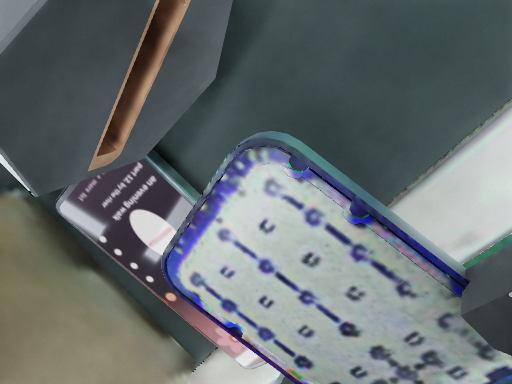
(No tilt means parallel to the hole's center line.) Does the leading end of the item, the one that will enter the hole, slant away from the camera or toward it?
toward

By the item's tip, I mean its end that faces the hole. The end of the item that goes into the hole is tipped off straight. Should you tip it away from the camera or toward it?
away

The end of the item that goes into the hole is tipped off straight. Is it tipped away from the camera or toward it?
toward

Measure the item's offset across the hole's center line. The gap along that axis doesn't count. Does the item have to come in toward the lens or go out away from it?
out

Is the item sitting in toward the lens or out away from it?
in

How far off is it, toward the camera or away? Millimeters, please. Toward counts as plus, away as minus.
+9 mm

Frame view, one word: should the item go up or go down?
up

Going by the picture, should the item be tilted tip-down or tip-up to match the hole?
tip-up

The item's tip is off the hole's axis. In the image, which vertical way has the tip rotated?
Down
